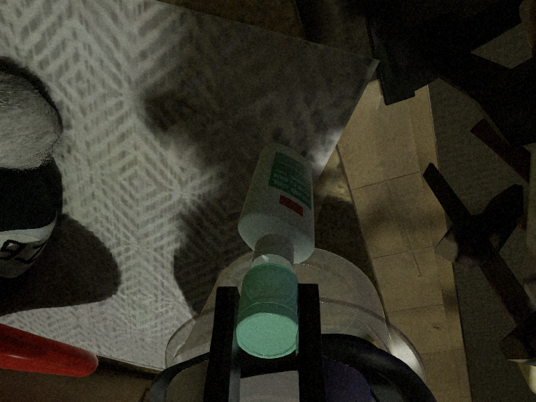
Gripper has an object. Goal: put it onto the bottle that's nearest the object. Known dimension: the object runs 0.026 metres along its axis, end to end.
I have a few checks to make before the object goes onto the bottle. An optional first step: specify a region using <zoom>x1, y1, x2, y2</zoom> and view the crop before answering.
<zoom>180, 240, 320, 380</zoom>
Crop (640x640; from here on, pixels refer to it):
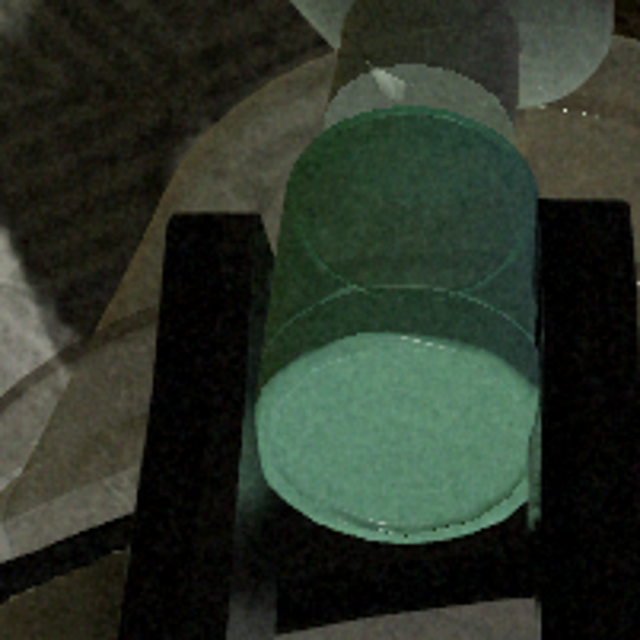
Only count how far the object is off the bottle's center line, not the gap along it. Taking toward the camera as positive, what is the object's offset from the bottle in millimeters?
-2 mm
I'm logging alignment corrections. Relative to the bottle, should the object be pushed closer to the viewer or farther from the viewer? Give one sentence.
It should be pushed closer to the viewer.
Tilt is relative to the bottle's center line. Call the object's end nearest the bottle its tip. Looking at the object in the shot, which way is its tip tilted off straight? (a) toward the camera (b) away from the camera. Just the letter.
b
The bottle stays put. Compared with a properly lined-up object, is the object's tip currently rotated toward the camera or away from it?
The tip is rotated 5° away from the camera.
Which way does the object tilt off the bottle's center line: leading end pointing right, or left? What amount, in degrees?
3° left
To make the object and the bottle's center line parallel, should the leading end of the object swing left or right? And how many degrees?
3° right
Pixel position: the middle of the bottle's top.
x=418, y=137
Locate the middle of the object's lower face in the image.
x=412, y=204
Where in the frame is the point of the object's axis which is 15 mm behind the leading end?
x=407, y=335
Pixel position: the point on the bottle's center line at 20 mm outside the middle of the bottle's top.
x=396, y=317
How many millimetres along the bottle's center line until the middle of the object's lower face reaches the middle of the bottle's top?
6 mm
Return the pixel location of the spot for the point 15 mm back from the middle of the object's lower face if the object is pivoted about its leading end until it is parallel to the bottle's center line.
x=394, y=346
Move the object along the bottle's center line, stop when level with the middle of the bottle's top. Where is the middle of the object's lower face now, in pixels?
x=419, y=152
